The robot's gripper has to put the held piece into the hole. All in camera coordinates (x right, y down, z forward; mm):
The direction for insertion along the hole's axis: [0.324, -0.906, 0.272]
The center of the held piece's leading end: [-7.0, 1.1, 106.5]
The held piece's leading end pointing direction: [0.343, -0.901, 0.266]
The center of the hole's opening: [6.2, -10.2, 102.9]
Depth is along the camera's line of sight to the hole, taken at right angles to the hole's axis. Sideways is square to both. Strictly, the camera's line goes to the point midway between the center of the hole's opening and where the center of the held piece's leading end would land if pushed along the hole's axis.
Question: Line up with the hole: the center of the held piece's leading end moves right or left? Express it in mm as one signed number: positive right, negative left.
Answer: 8.5
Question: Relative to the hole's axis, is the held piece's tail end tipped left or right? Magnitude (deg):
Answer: left, 1°
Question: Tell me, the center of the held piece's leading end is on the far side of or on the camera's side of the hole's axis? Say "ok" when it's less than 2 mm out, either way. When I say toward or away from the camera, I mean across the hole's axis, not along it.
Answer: far side
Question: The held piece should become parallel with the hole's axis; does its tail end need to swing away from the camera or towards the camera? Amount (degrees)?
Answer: 0°
